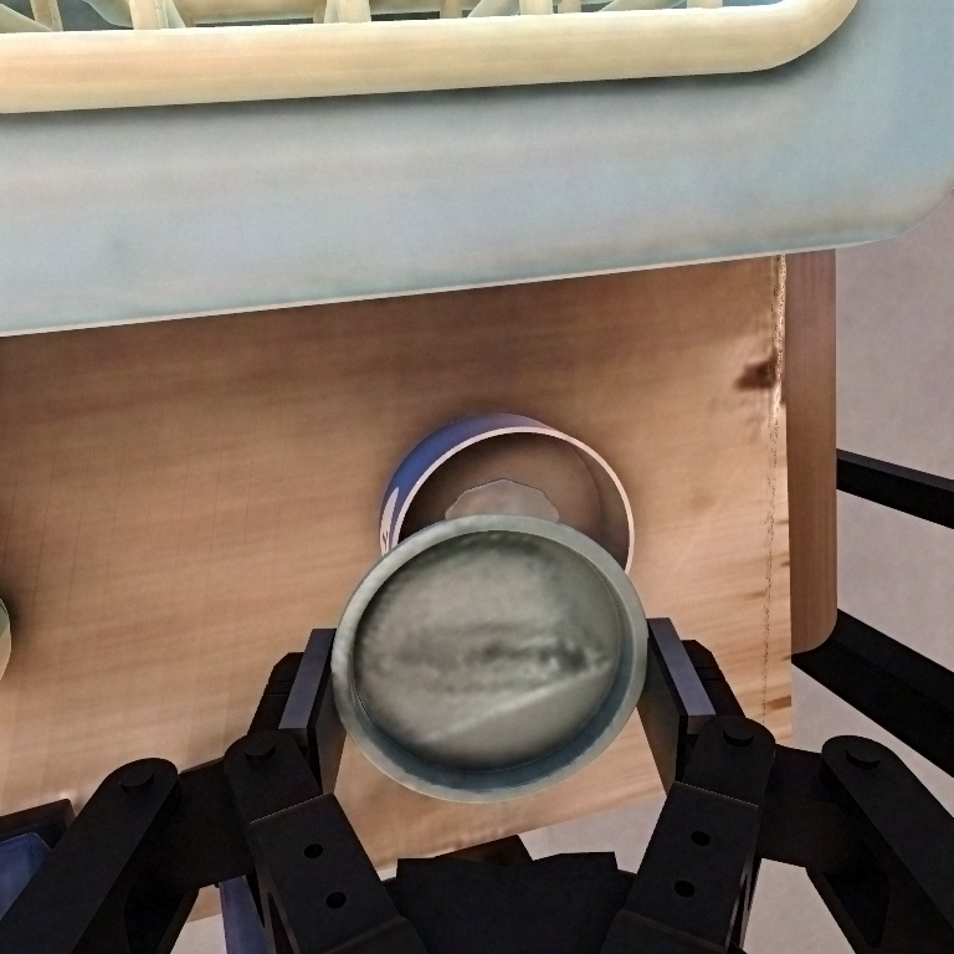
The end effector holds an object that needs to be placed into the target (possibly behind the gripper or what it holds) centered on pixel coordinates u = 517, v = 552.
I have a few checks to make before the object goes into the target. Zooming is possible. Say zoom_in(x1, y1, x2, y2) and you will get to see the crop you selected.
zoom_in(120, 210, 710, 800)
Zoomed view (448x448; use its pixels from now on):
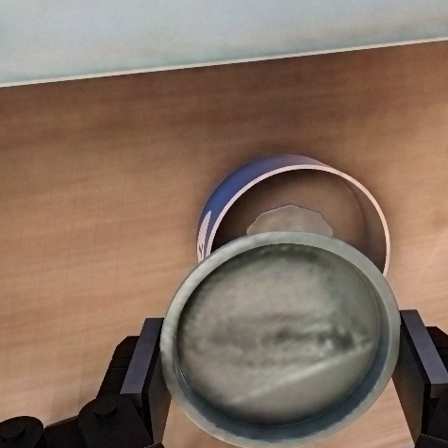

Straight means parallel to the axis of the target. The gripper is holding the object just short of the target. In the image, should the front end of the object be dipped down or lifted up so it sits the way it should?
down

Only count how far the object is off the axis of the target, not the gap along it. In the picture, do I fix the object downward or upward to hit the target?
Fix it upward in the picture.

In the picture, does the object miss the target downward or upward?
It misses downward in the picture.

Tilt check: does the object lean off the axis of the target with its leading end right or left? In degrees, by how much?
right, 7°

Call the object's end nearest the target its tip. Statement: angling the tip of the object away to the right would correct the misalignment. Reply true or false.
false

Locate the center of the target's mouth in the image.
(301, 259)

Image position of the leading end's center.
(279, 332)

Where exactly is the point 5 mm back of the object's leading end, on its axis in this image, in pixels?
(281, 340)

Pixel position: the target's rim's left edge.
(208, 267)

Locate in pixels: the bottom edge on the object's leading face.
(278, 418)

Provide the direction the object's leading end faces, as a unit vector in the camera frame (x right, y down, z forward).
[-0.12, -0.28, 0.95]

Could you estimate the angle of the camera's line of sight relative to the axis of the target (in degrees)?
25°

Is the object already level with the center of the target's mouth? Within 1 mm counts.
no

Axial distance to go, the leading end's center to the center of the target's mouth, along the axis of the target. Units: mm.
24.9 mm

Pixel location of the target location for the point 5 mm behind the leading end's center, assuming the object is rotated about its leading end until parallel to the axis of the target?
(284, 339)

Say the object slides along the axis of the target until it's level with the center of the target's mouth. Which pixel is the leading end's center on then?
(259, 299)
